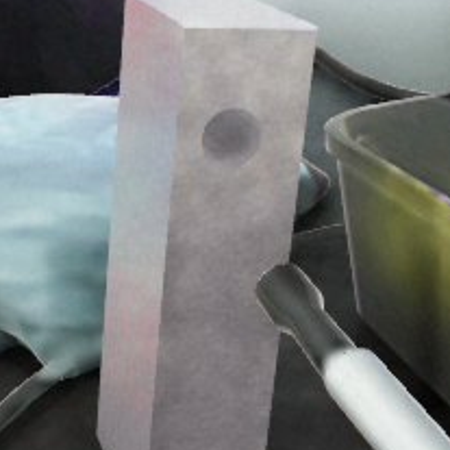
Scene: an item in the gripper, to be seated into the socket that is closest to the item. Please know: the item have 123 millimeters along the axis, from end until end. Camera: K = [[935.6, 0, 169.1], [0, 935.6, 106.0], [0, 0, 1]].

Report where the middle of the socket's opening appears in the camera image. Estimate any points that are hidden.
(231, 138)
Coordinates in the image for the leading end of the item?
(276, 282)
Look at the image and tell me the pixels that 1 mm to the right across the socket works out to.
7.0
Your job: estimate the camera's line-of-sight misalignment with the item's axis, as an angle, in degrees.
50.7
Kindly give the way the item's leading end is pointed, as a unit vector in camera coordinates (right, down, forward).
[-0.42, -0.46, 0.78]
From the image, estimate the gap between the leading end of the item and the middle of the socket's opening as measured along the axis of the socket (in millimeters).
25.0
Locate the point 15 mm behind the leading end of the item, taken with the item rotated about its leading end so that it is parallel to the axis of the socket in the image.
(342, 352)
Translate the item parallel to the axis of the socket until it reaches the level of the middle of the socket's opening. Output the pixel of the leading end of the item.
(197, 199)
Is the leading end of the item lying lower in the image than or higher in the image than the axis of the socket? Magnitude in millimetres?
8.1 mm lower
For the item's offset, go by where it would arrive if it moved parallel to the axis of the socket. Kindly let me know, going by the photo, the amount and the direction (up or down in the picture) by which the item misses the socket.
Down, 8.1 mm
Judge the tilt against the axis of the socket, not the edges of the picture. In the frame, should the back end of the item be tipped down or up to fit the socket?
up
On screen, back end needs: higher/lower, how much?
Higher, 12.0°
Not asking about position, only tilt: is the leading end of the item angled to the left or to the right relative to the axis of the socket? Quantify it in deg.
6.7° left
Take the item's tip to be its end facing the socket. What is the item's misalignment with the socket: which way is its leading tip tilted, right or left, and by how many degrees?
Left, 6.7 degrees
